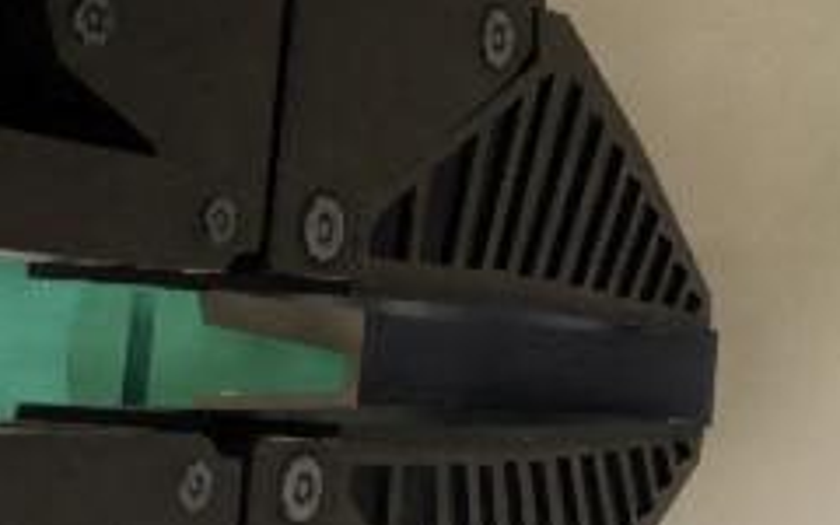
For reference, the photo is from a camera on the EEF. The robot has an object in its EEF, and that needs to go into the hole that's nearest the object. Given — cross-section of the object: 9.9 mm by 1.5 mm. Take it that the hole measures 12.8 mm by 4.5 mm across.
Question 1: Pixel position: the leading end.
(363, 358)

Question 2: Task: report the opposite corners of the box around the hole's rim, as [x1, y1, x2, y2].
[119, 290, 157, 415]

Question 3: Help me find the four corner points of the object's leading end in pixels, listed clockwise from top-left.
(363, 310), (371, 311), (364, 405), (355, 405)

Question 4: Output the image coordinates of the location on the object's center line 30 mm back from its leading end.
(639, 374)

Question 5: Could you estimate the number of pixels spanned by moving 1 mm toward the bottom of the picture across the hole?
9.6

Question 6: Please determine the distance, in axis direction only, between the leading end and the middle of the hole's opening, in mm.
23.7 mm

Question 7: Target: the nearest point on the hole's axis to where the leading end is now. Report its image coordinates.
(365, 364)

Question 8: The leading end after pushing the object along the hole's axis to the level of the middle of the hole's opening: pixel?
(136, 346)

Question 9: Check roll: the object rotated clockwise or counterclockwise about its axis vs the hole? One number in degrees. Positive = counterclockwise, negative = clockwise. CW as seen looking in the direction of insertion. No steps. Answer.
+2

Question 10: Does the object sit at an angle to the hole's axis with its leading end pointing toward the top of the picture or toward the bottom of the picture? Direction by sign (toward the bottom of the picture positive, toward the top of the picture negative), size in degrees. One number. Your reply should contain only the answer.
0

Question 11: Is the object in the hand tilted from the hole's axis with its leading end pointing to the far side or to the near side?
far side

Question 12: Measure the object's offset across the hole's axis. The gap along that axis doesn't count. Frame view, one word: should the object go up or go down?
down

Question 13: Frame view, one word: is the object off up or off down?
up

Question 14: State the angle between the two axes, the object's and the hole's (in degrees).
6 degrees
